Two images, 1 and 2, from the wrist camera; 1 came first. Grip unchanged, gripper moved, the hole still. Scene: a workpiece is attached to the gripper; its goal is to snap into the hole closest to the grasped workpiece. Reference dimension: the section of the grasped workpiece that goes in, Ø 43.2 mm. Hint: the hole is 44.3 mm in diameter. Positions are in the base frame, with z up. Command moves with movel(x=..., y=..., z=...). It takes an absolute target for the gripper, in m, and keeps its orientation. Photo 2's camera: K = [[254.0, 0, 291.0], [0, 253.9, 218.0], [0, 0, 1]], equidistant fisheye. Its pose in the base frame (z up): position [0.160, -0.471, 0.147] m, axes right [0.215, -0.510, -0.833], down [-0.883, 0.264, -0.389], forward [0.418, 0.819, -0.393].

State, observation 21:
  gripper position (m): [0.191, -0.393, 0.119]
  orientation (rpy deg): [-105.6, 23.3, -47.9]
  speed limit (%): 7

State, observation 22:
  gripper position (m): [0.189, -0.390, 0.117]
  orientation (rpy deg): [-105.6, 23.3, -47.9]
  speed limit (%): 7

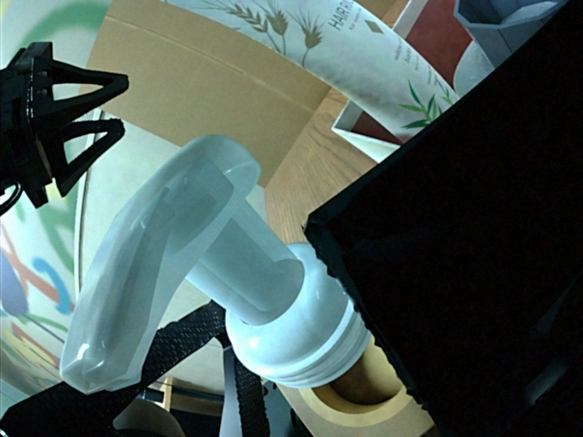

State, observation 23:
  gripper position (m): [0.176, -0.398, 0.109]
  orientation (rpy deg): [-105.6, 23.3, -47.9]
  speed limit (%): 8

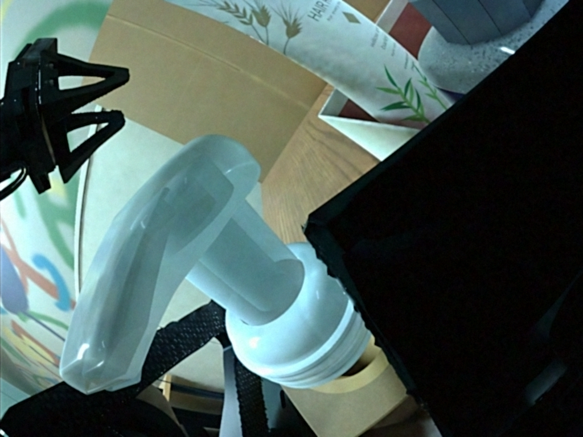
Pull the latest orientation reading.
[-105.6, 23.3, -47.9]
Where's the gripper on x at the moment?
0.176 m
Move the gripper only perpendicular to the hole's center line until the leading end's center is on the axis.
movel(x=0.177, y=-0.395, z=0.110)
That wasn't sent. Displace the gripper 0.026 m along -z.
movel(x=0.176, y=-0.398, z=0.083)
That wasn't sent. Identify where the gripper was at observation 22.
[0.189, -0.390, 0.117]
